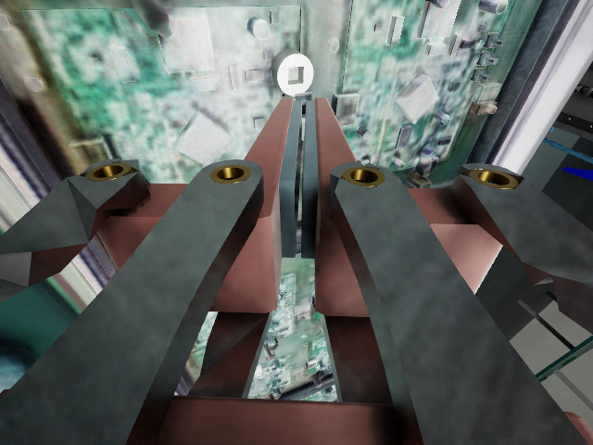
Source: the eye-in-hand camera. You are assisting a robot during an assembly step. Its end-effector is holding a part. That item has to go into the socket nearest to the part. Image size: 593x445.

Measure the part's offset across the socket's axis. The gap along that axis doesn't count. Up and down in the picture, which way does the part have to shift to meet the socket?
Up
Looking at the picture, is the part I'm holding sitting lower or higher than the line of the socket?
lower
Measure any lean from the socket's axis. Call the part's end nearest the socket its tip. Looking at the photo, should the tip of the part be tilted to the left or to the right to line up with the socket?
To the left.
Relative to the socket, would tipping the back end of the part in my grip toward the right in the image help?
Yes
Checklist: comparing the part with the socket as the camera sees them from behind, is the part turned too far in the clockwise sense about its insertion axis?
No
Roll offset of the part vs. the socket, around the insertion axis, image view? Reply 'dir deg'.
ccw 8
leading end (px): (304, 99)
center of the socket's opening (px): (295, 75)
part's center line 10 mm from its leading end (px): (303, 108)
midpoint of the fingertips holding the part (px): (303, 129)
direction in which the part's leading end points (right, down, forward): [0.04, -0.64, 0.77]
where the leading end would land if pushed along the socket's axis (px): (282, 81)
